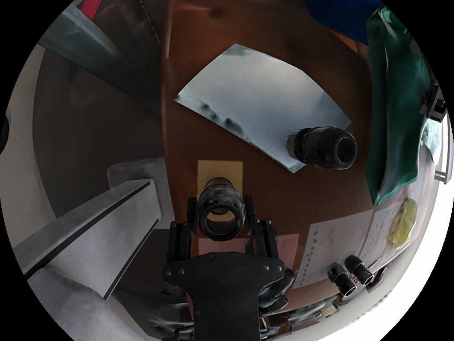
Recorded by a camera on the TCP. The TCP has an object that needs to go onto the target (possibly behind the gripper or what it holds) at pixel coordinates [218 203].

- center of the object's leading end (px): [220, 205]
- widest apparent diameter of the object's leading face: 45 px
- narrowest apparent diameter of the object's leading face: 42 px
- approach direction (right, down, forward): [-0.04, -0.19, 0.98]
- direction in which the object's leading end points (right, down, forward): [-0.04, -0.08, 1.00]

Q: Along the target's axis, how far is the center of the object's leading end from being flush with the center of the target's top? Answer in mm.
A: Can't tell exactly from this far: about 17 to 38 mm. A closer look would help.
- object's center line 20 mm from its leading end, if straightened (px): [220, 213]
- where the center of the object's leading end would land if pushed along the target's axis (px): [220, 194]

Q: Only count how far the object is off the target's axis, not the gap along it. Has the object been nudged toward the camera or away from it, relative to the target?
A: Toward it

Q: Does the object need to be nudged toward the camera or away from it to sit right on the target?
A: Away from it

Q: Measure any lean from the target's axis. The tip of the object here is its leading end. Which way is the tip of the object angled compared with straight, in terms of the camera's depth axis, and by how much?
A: Away from the camera, 6°

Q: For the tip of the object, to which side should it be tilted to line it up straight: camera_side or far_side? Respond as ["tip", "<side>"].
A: ["tip", "camera_side"]

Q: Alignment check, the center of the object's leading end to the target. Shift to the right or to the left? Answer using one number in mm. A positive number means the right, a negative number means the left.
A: -2.1

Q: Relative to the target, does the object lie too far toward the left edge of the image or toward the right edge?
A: It lies too far toward the right edge.
